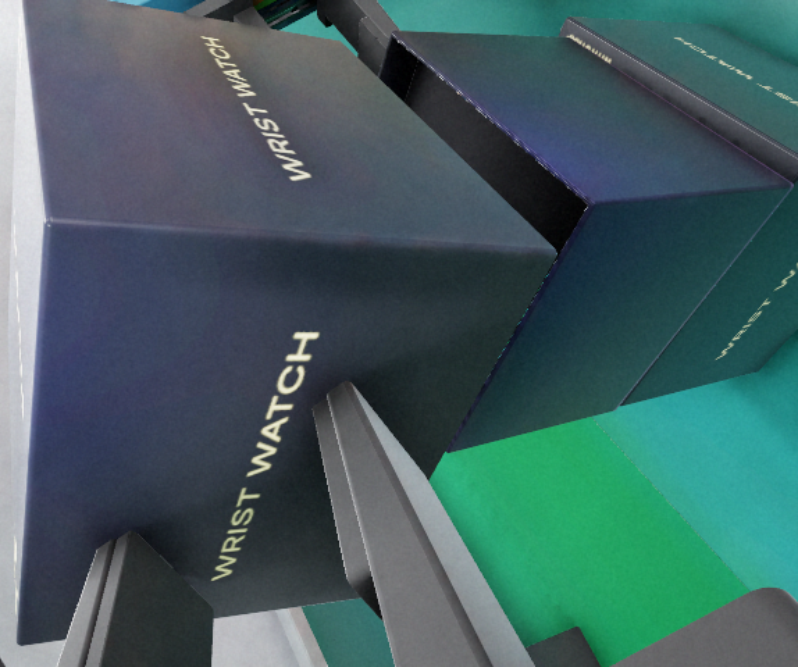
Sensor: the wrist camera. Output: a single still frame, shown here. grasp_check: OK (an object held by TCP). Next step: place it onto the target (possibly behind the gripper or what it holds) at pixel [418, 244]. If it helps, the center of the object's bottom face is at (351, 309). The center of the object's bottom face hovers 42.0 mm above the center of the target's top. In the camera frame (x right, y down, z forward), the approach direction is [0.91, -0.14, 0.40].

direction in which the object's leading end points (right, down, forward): [0.93, 0.01, 0.36]
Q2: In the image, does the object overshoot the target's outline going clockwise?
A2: No.
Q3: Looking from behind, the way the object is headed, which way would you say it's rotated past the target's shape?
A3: Counterclockwise.
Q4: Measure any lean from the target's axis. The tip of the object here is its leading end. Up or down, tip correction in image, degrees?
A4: Up 8°
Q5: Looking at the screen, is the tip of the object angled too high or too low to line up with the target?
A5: Too low
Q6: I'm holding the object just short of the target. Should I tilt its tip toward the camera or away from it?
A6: Away from the camera.
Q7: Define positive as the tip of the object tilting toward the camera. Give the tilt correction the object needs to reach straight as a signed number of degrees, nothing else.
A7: -3
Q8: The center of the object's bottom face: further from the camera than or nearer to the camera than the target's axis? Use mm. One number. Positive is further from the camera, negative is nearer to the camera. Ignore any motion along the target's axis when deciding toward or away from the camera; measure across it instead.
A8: -28.6
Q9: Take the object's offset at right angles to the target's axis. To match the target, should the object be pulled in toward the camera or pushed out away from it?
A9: Pushed out
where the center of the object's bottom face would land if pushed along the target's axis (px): (493, 288)
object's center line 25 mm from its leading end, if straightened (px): (252, 323)
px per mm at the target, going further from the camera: 2.1
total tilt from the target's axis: 9°
